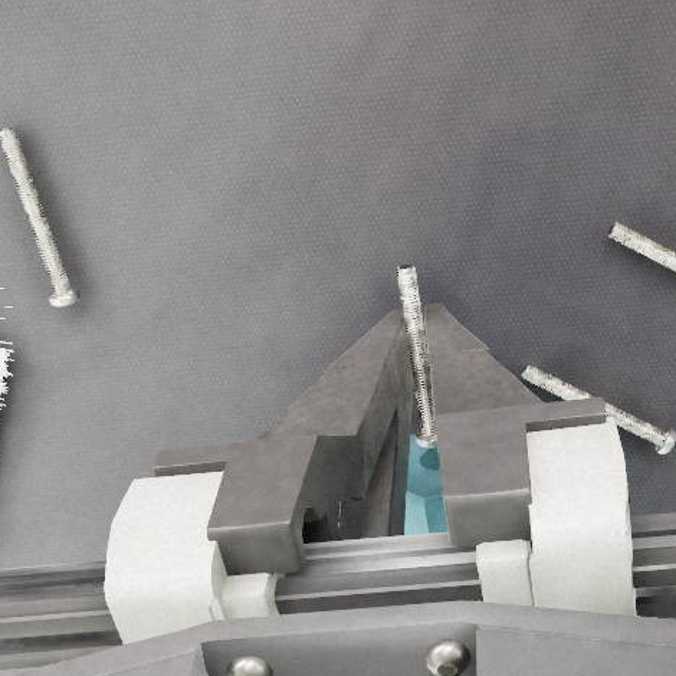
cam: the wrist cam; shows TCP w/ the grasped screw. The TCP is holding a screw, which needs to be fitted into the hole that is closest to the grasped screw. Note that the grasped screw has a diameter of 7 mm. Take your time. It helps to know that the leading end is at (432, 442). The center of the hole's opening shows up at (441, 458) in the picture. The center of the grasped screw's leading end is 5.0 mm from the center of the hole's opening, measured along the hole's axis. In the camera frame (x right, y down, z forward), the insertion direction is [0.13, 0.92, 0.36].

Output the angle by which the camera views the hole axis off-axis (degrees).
60 degrees
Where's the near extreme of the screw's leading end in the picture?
(433, 451)
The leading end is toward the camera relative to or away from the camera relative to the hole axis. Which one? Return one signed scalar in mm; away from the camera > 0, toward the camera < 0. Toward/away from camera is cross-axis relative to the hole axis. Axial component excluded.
-1.5
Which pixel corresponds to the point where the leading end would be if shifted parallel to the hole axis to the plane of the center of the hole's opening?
(435, 462)
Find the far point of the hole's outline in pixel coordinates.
(439, 447)
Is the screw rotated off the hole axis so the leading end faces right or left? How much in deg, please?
0 degrees
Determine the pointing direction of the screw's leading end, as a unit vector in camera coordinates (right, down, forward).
[0.12, 0.90, 0.41]
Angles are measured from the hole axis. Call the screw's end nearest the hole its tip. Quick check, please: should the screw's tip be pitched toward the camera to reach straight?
Yes
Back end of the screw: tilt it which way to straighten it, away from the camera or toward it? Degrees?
Away from the camera, 3°
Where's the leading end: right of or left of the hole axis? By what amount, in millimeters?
left, 1.5 mm
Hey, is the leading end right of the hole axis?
no
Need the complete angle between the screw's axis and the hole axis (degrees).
3 degrees
